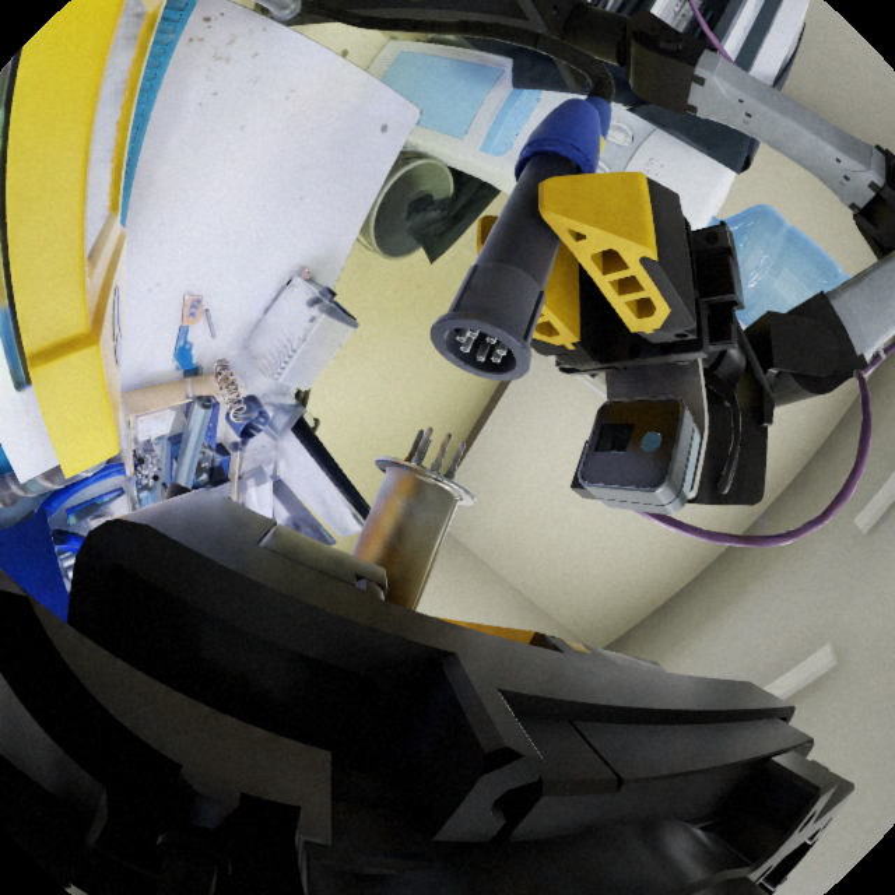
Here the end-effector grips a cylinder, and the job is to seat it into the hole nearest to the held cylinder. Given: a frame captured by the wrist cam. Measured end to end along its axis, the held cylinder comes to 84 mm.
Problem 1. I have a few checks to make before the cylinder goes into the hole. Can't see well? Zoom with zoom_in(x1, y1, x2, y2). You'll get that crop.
zoom_in(200, 230, 620, 650)
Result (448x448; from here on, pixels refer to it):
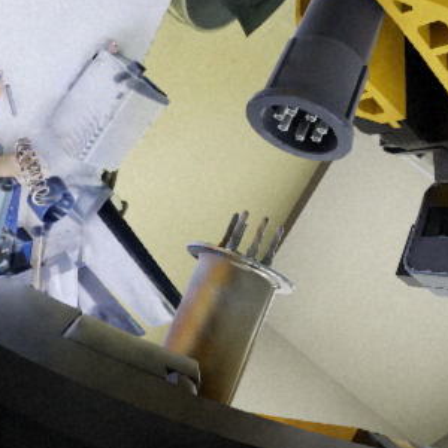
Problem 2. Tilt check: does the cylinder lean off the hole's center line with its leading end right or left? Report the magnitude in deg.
Left, 0.2°
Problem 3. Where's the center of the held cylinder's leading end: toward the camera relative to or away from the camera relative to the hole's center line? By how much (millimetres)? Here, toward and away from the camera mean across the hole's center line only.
Away, 6.6 mm
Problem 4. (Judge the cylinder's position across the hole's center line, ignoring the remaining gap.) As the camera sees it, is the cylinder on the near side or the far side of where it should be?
the far side
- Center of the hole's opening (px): (297, 131)
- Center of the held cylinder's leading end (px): (259, 222)
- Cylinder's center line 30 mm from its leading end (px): (214, 331)
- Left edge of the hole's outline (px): (260, 115)
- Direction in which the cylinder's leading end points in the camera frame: [0.36, -0.89, 0.28]
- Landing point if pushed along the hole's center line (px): (293, 141)
